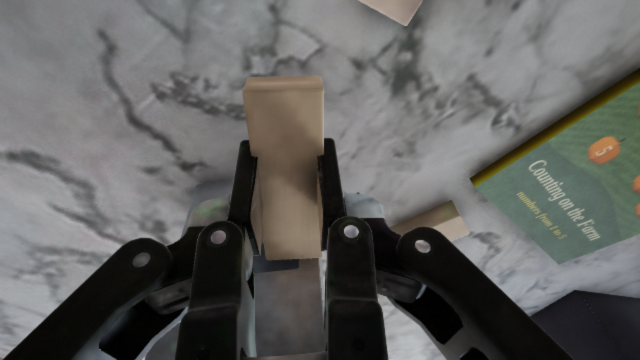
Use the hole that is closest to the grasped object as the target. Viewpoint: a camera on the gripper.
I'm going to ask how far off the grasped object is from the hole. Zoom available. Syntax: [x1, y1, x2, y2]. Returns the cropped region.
[150, 20, 490, 360]
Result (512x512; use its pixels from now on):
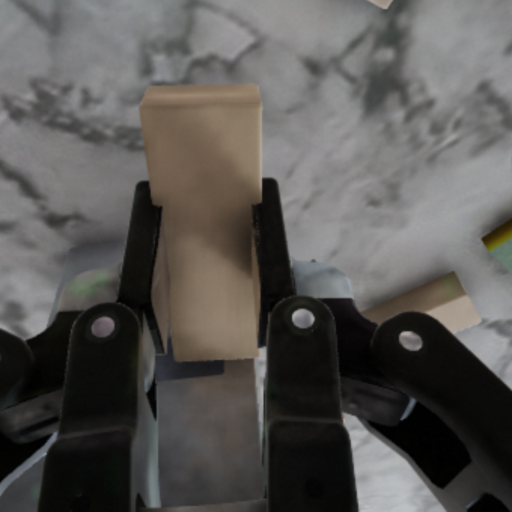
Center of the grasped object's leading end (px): (218, 342)
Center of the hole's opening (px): (181, 356)
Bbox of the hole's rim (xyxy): [135, 330, 224, 384]
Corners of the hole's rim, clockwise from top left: (141, 339), (222, 330), (224, 374), (135, 384)
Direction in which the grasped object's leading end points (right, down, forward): [0.00, 0.83, 0.56]
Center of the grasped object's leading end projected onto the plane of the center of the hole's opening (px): (220, 351)

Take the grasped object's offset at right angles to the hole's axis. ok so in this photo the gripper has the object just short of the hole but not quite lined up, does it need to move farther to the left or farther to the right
farther to the left

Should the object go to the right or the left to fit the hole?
It should go to the left.

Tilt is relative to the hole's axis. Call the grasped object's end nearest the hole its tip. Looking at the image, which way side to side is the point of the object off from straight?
Left

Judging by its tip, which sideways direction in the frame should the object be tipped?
Right

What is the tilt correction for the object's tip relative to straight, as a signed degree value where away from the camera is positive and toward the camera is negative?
+8°
